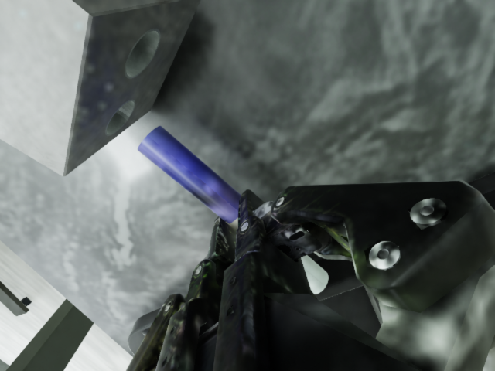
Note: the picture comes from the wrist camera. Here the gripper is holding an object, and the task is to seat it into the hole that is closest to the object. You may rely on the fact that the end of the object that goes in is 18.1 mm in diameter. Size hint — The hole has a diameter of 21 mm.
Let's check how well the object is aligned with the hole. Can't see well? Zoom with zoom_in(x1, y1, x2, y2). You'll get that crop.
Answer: zoom_in(80, 40, 280, 240)
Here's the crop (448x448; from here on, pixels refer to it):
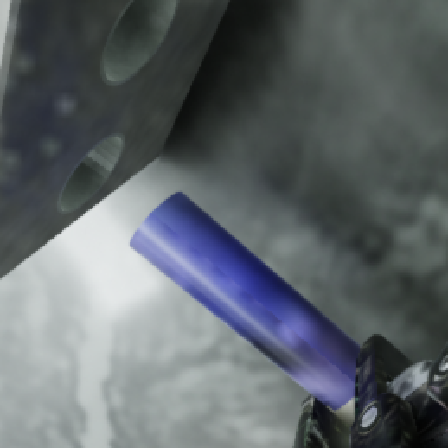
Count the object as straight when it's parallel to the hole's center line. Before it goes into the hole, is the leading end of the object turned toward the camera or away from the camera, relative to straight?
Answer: away
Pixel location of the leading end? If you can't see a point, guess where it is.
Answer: (155, 218)
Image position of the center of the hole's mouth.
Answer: (92, 174)
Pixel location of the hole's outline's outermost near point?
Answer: (78, 164)
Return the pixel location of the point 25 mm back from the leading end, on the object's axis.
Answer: (239, 286)
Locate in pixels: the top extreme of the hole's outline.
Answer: (120, 137)
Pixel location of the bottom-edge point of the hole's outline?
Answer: (63, 210)
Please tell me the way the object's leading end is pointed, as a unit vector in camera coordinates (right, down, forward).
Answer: [-0.75, -0.64, -0.18]
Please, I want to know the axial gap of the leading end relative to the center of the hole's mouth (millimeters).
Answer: 16.3
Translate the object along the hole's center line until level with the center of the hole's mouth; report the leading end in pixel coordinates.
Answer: (92, 173)
